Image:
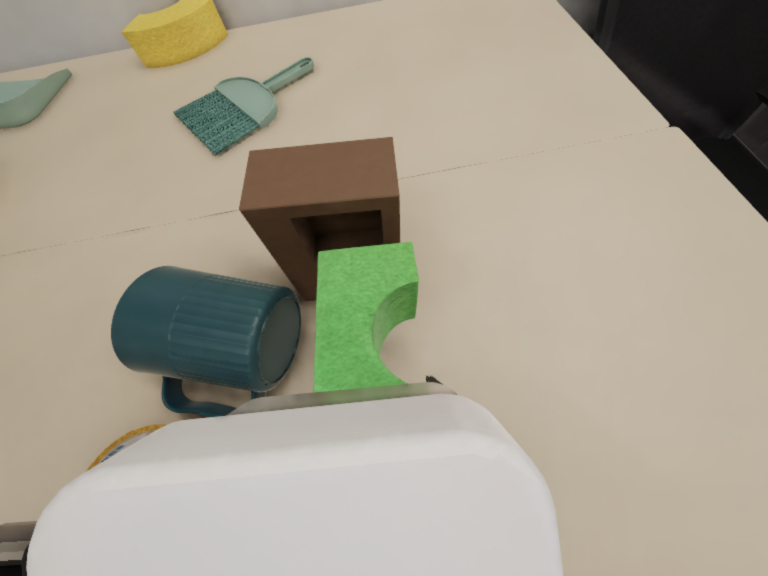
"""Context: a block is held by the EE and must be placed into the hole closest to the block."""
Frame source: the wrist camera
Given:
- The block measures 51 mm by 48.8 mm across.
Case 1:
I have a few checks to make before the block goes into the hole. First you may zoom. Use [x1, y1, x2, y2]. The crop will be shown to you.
[250, 170, 520, 440]
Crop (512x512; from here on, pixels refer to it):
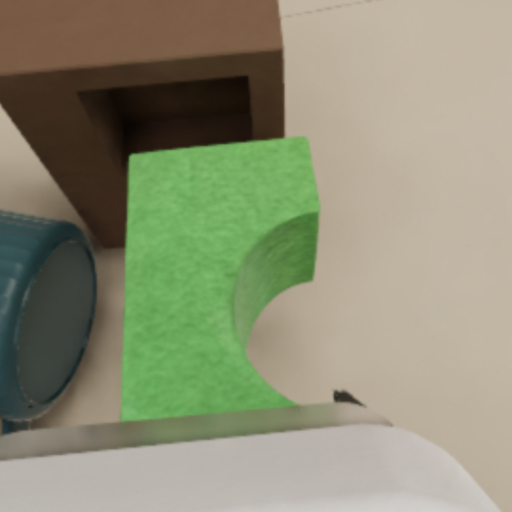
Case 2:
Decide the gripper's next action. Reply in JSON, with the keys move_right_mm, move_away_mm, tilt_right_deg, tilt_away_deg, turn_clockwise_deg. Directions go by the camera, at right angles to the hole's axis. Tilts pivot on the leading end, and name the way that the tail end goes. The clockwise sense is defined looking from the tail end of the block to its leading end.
{"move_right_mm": -16.0, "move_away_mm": 4.0, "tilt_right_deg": 0, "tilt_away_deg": 2, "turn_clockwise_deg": 0}
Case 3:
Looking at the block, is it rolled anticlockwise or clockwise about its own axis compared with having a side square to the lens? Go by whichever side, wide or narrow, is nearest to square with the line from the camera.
Anticlockwise
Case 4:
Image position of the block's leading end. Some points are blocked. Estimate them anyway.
(227, 189)
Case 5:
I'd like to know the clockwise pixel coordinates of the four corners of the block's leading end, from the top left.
(128, 152), (307, 134), (305, 218), (163, 232)
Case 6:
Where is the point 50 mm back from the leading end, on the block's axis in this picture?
(236, 343)
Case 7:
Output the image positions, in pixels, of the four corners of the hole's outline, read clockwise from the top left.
(75, 91), (248, 75), (257, 164), (119, 176)
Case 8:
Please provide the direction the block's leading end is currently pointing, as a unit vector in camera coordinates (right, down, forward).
[-0.07, -0.88, 0.48]
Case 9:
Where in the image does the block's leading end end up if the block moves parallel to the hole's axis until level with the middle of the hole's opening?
(223, 124)
